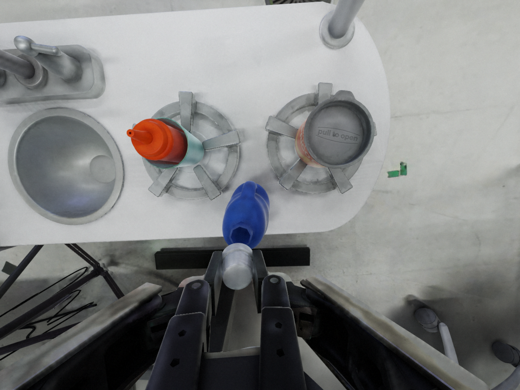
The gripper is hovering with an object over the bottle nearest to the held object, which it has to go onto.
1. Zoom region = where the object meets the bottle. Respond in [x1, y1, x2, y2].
[180, 210, 280, 310]
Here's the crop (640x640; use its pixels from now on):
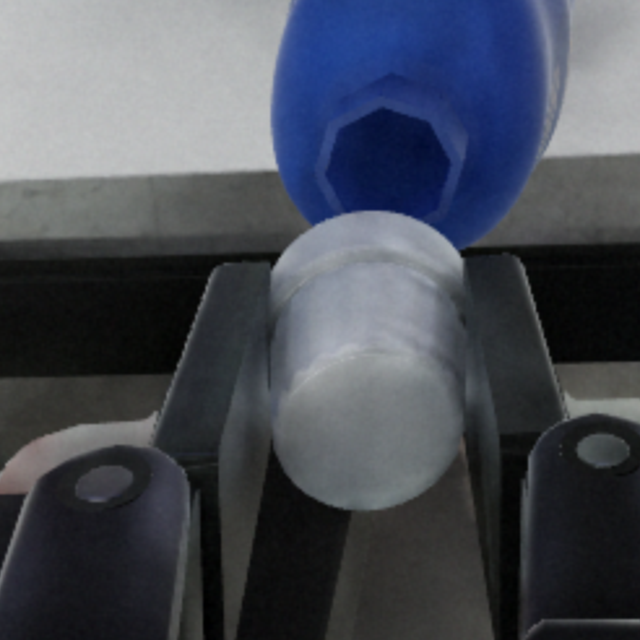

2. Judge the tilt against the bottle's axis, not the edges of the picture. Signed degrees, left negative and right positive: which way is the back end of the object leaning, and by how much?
+8.2°

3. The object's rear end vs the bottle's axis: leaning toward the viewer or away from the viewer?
away

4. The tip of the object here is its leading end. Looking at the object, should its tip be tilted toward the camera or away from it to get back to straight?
away

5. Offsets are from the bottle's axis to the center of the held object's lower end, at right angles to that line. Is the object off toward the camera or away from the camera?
away from the camera
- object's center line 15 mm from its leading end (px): x=368, y=380
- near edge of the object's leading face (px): x=398, y=210
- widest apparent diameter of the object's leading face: 211 px
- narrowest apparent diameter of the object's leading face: 187 px
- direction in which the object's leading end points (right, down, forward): [-0.11, -0.21, 0.97]
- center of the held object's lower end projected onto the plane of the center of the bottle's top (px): x=385, y=248
